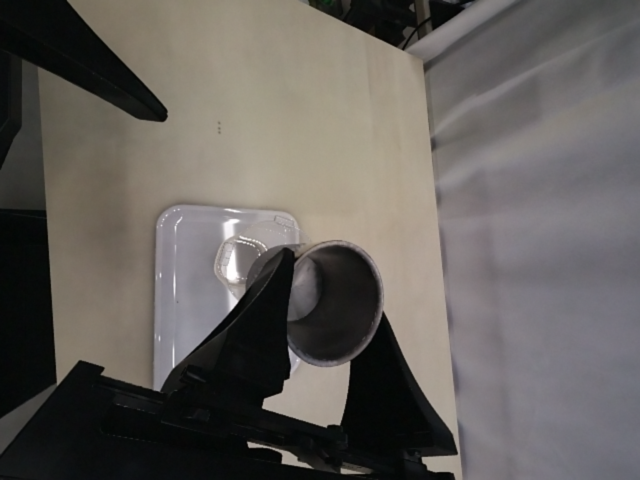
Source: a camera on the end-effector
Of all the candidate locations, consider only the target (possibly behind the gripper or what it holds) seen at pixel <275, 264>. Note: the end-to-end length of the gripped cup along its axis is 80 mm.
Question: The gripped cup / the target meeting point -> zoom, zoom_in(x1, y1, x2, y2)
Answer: zoom_in(180, 170, 390, 380)
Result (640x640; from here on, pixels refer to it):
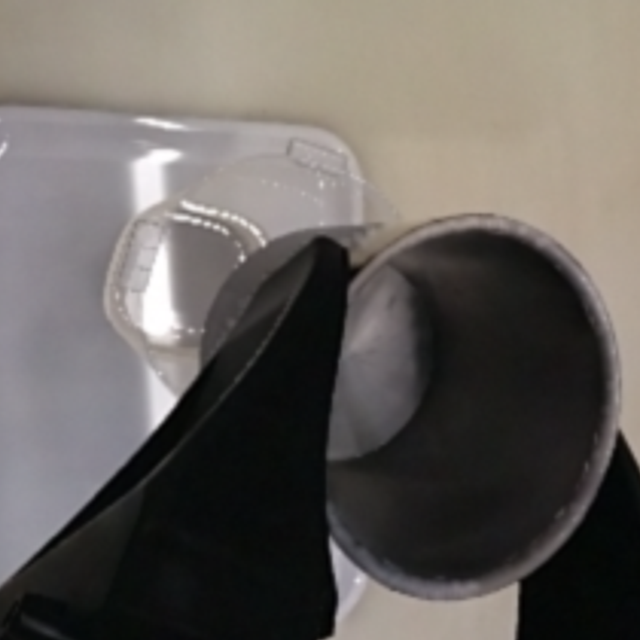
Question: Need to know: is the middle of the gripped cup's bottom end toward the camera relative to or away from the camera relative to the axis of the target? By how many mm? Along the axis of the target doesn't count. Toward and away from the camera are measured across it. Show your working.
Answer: Leading end at [325, 349], target at [292, 289]
Gap along the axis ≈ 3.9 mm
Pushed straight in, it lands at [320, 348]
Its miss has a component of 41.5 px away from the camera
Scale that way ≈ 3.32 px/mm
Offset = 41.5 / 3.32 = 12.5 mm
Final answer: 12.5 mm away
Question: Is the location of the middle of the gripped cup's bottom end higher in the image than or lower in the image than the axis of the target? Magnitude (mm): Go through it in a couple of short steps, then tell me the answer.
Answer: Leading end at [325, 349], target at [292, 289]
Gap along the axis ≈ 3.9 mm
Pushed straight in, it lands at [320, 348]
Its miss has a component of 51.6 px down in the image
Scale that way ≈ 3.57 px/mm
Offset = 51.6 / 3.57 = 14.5 mm
Final answer: 14.5 mm lower
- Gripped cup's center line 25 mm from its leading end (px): [361, 361]
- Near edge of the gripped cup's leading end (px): [203, 326]
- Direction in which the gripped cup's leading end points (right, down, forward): [-0.49, 0.05, 0.87]
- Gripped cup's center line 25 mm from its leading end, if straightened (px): [361, 360]
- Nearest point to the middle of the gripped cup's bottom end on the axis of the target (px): [296, 289]
